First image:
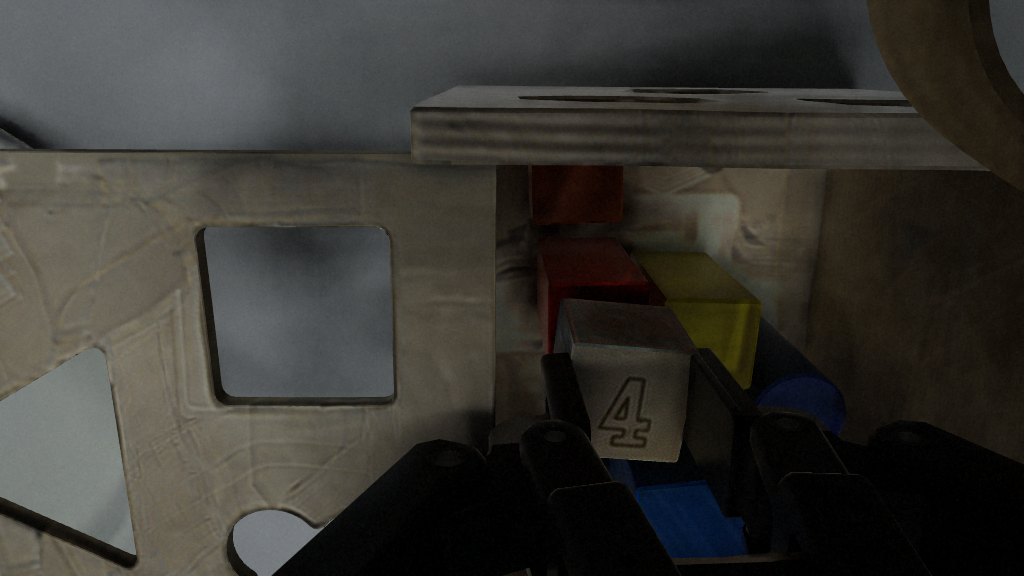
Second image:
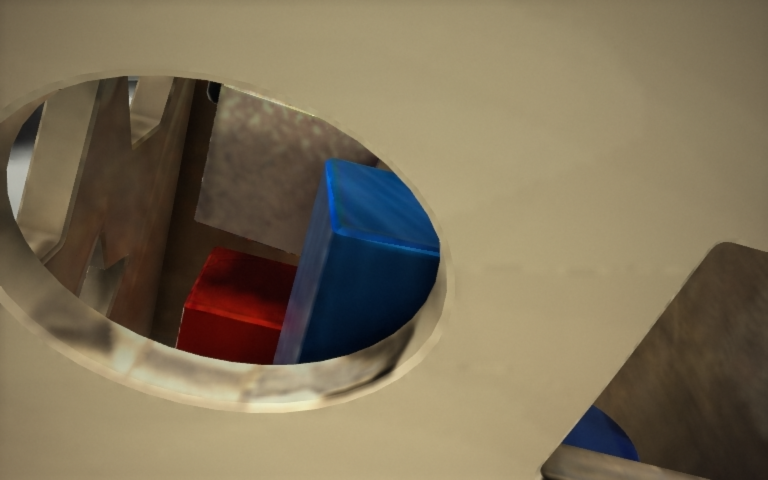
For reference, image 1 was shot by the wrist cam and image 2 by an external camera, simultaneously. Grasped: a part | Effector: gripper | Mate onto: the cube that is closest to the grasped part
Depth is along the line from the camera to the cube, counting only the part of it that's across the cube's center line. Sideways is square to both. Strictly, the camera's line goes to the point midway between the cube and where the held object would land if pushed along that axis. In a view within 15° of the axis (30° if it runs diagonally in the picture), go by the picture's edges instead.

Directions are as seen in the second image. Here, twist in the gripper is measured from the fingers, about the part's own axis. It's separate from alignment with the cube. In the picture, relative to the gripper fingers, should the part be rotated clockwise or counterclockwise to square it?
It should be rotated counterclockwise.
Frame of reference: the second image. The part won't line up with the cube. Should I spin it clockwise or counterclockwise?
Spin it 7° counterclockwise.
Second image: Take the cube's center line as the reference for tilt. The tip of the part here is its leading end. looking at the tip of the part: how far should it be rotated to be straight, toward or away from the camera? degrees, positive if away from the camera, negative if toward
-4°
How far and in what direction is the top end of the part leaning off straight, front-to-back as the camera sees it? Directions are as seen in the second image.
4° toward the camera
